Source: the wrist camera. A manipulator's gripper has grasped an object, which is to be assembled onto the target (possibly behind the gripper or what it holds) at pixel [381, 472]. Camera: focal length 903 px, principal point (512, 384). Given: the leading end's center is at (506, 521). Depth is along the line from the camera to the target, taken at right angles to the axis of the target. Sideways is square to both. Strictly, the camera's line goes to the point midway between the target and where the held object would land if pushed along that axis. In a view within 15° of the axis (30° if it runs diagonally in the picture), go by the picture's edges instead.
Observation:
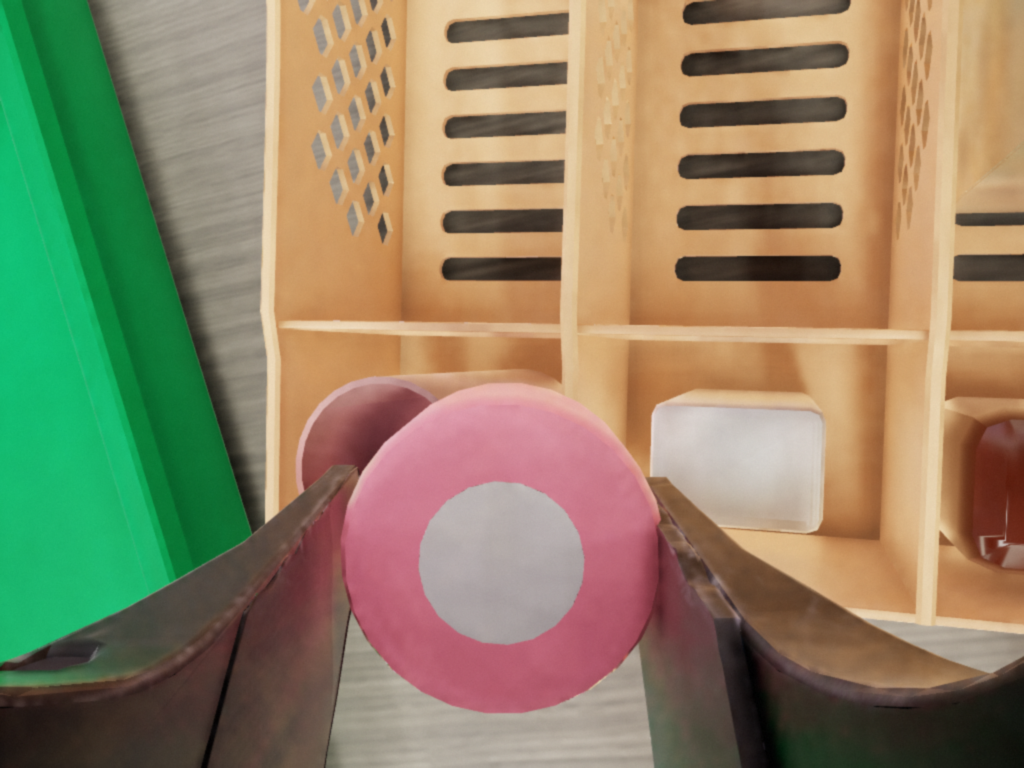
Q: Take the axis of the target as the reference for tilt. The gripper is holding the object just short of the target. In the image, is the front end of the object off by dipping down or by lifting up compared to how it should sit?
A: up
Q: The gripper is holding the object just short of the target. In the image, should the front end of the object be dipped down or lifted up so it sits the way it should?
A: down
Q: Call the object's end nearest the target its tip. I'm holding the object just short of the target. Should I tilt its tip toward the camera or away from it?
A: Toward the camera.
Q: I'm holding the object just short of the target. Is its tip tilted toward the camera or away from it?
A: Away from the camera.
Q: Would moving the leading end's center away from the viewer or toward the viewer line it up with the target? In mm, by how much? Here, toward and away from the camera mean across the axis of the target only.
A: 36 mm away
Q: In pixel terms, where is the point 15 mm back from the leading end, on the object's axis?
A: (503, 544)
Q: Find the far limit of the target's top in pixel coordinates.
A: (301, 506)
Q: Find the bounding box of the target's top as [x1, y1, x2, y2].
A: [295, 377, 472, 568]
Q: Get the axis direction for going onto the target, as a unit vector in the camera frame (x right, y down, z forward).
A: [0.28, -0.03, 0.96]
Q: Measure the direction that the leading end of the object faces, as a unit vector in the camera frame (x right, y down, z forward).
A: [0.02, -0.07, 1.00]
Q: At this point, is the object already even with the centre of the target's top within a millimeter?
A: no
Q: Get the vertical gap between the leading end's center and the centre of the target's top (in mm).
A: 40
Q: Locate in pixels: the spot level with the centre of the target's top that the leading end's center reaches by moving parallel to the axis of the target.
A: (563, 486)
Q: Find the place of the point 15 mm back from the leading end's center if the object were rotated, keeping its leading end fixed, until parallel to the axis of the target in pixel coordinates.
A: (476, 539)
